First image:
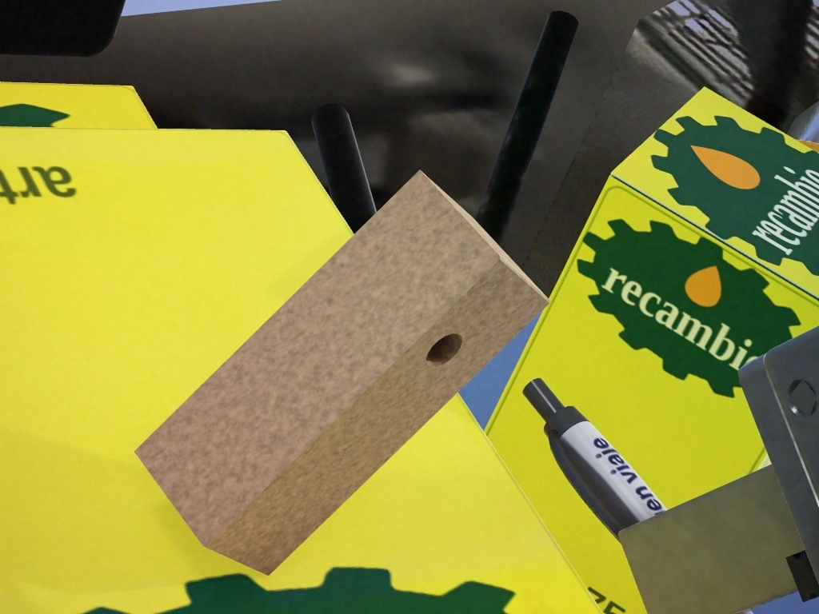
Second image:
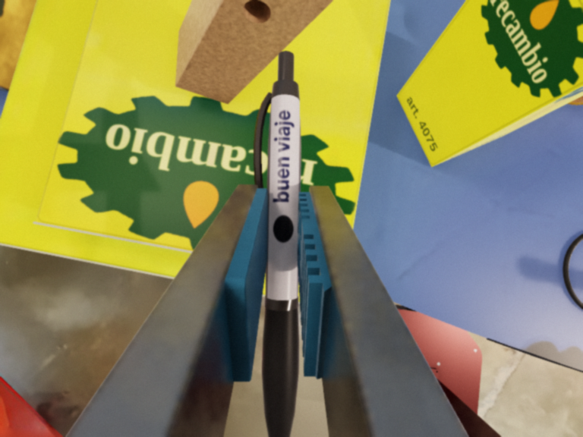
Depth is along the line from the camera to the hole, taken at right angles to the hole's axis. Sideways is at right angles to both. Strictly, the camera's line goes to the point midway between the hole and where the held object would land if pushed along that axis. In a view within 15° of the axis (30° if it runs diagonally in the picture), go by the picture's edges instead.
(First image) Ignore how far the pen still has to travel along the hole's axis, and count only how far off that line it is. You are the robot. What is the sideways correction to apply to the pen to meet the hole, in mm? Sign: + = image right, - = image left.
-9 mm

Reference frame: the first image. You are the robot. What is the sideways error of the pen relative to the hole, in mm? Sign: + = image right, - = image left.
+9 mm

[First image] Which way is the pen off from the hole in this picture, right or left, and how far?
Right, 9 mm

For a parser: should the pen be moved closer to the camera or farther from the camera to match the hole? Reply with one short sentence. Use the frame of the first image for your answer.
It should be moved closer to the camera.

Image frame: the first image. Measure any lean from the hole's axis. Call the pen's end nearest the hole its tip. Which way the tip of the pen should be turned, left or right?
It should be turned to the left.

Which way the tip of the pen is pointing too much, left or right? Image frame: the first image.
It points too much to the right.

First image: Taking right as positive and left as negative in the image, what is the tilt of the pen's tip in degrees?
2°

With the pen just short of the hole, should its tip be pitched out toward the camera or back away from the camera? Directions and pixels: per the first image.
Back away from the camera

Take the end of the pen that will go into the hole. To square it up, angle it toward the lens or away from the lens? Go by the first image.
Away from the lens
